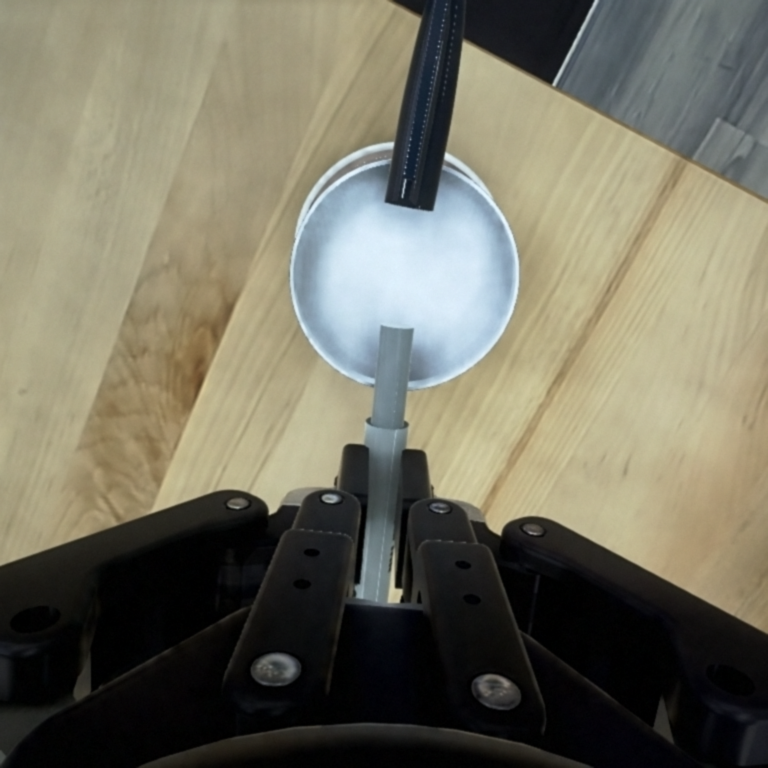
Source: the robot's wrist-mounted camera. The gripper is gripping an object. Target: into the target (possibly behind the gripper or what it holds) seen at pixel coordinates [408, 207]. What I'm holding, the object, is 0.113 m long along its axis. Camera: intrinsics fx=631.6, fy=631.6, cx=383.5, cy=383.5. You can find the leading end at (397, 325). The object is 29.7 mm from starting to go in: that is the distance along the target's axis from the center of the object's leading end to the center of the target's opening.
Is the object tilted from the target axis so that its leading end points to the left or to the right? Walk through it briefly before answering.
Leading end at (397, 325)
50 mm back along its center line: (379, 501)
If it were straight, that would be at (364, 497)
The difference has a component of 15.0 px to the right
At about 3.55 px/mm, that's 15.0 / 3.55 = 4.2 mm
Its rear end leans asin(4.2 / 50) = 5° that way, so its leading end points to the left
=> left
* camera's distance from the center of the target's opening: 16.2 cm
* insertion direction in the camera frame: [0.18, -0.95, -0.26]
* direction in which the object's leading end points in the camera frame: [0.10, -0.97, -0.24]
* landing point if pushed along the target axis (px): (419, 209)
